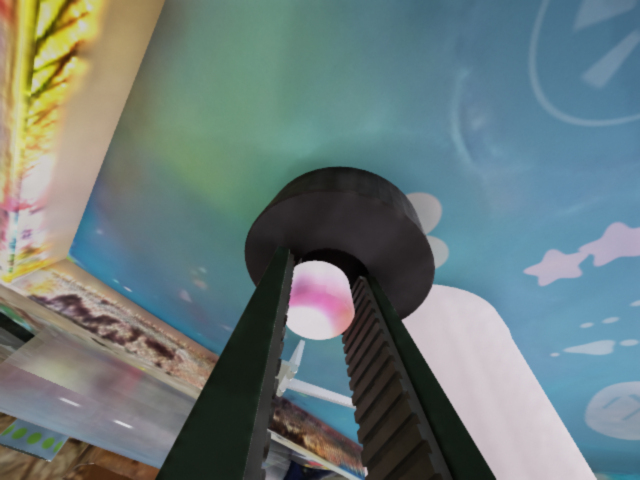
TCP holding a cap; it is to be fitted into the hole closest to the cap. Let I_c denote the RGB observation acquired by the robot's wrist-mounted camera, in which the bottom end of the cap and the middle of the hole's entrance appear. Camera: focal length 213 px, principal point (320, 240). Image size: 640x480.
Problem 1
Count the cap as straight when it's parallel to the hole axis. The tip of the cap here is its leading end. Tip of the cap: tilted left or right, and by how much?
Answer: Left by 9°
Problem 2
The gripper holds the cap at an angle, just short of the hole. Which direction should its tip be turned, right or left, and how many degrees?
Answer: Right, 9 degrees
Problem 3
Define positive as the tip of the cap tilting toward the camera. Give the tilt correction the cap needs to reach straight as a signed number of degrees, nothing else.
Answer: 8
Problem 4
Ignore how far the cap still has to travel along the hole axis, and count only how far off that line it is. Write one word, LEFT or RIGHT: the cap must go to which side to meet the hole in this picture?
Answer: RIGHT
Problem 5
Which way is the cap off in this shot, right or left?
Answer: It's off to the left.
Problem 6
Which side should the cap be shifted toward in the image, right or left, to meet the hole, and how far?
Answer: Right, 5.5 mm
